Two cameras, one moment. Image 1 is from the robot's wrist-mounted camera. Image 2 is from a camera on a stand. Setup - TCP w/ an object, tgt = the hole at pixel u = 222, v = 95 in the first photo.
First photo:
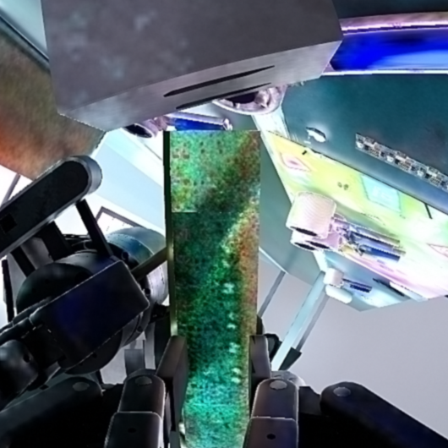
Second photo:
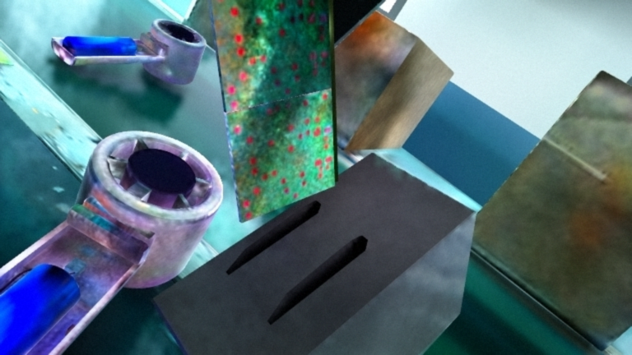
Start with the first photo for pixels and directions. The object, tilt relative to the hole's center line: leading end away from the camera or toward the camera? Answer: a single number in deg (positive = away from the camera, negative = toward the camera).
-11
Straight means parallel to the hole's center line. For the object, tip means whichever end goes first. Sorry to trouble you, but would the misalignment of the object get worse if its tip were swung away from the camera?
No
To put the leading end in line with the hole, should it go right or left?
Right
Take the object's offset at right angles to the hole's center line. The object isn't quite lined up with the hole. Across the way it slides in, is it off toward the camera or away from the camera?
toward
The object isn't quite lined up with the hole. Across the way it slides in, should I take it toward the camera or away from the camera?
away
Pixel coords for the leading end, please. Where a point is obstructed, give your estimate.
(211, 130)
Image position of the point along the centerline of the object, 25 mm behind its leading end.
(211, 201)
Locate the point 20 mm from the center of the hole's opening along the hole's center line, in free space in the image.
(236, 150)
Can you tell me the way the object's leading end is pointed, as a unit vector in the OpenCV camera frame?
[0.00, -0.96, -0.28]
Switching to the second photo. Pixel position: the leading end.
(291, 199)
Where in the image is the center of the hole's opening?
(274, 234)
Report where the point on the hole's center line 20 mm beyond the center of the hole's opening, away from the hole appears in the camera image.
(259, 184)
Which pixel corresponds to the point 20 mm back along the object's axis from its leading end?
(286, 129)
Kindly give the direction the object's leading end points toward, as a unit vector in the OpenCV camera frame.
[0.05, 0.91, 0.41]
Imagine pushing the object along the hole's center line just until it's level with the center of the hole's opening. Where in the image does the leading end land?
(298, 227)
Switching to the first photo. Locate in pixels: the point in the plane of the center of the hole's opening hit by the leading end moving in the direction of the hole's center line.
(203, 98)
